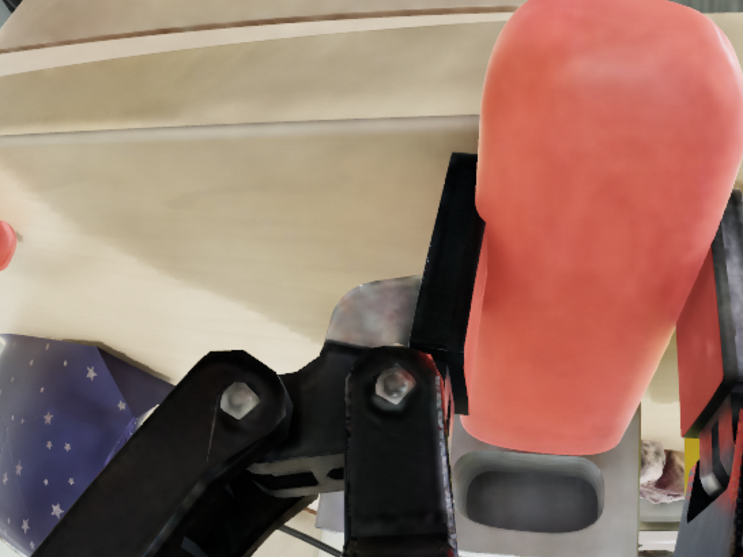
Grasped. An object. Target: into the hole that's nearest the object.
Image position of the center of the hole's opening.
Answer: [526, 492]

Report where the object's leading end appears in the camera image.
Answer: [542, 414]

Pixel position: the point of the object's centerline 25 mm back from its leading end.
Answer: [553, 372]

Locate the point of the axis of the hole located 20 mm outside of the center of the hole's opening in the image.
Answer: [522, 481]

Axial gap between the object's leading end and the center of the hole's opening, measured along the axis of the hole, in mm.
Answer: Unclear from nearly end-on: about 11 to 31 mm. A look from the side would settle it.

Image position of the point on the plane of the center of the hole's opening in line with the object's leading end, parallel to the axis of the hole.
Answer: [544, 431]

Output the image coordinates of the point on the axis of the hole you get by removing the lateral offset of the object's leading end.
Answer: [522, 481]

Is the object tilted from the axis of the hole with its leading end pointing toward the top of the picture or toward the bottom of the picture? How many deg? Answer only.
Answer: 8° down

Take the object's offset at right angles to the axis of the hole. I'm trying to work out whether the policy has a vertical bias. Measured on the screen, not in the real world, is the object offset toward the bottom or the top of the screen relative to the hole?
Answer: Top

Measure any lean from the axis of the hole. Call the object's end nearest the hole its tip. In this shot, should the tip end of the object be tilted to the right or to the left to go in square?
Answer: It should be tilted to the right.
